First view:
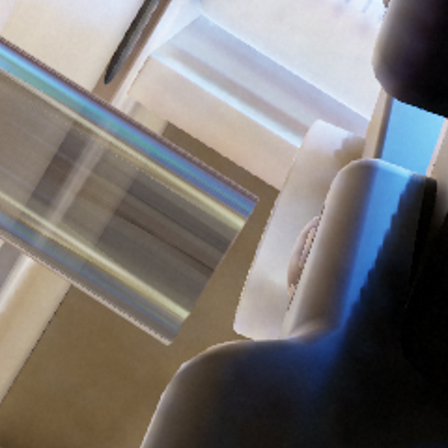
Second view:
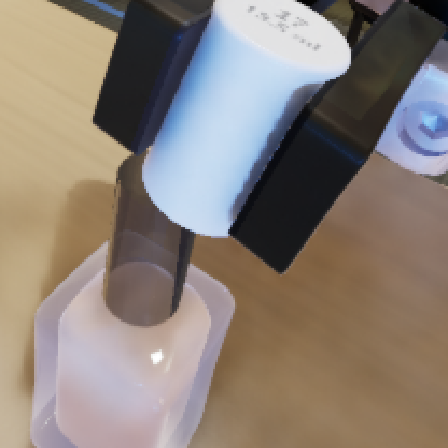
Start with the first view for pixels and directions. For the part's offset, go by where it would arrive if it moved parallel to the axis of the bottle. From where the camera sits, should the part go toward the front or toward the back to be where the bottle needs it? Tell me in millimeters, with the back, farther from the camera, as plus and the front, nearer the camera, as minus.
+2.7 mm
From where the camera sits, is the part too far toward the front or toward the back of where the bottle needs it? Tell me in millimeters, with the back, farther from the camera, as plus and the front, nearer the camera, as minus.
-2.7 mm
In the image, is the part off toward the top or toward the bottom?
Top
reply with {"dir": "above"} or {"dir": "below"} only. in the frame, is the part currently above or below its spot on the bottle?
{"dir": "above"}
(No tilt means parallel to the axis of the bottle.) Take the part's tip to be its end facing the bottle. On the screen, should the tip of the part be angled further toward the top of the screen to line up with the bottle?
Yes
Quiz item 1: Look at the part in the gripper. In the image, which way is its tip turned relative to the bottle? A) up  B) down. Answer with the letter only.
B
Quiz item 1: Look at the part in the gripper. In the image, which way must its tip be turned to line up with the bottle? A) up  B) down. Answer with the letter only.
A
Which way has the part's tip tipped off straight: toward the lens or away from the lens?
Away from the lens, by 6°.
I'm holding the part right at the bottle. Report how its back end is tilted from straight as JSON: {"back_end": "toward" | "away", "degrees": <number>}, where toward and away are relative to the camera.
{"back_end": "toward", "degrees": 6}
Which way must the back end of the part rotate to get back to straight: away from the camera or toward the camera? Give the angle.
Away from the camera, 6°
